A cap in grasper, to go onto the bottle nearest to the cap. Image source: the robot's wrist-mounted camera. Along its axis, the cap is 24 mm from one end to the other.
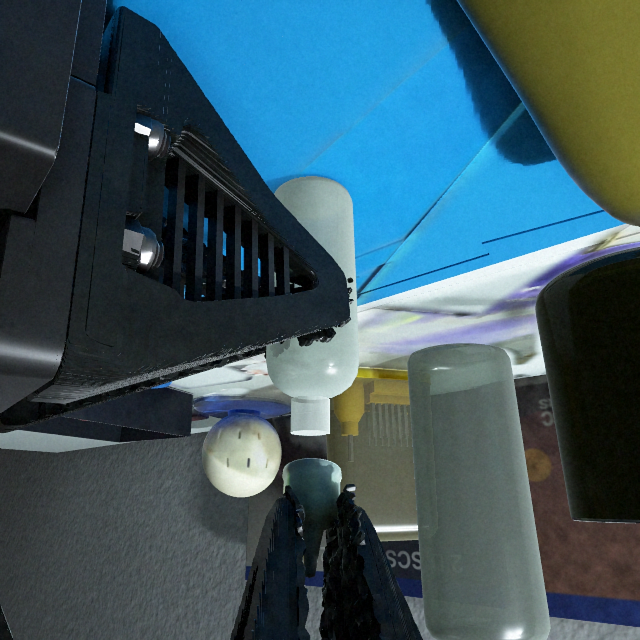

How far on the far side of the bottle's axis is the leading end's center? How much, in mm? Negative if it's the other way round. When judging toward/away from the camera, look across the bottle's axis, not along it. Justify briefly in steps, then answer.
Leading end at (312,471), bottle at (310,433)
Gap along the axis ≈ 10.6 mm
Pushed straight on, it lands at (312,429)
Its miss has a component of 3.8 px closer to the camera
Scale that way ≈ 0.53 px/mm
Offset = 3.8 / 0.53 = 7.2 mm
So: -7.2
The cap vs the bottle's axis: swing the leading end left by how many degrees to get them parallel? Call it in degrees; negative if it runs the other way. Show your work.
Leading end at (312,471)
20 mm back along its center line: (310,556)
If it were straight, that would be at (312,560)
The difference has a component of 1.6 px left
At about 4.36 px/mm, that's 1.6 / 4.36 = 0.4 mm
Its rear end leans asin(0.4 / 20) = 1° that way, so its leading end points right
So: 1
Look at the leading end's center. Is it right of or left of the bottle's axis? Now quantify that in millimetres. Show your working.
Leading end at (312,471), bottle at (310,433)
Gap along the axis ≈ 10.6 mm
Pushed straight on, it lands at (312,429)
Its miss has a component of 1.8 px right
Scale that way ≈ 3.76 px/mm
Offset = 1.8 / 3.76 = 0.5 mm
So: Right, 0.5 mm
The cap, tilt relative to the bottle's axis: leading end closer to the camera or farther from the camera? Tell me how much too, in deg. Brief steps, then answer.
If it were straight, the cap would be seen about 87° from end-on
It's seen about 65° from end-on
Its rear end leans 87 - 65 = 22° closer to the camera, so its leading end points farther from the camera
So: Farther, 22°
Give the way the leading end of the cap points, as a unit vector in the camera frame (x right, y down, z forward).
[0.01, -0.73, 0.68]
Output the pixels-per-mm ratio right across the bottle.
3.7
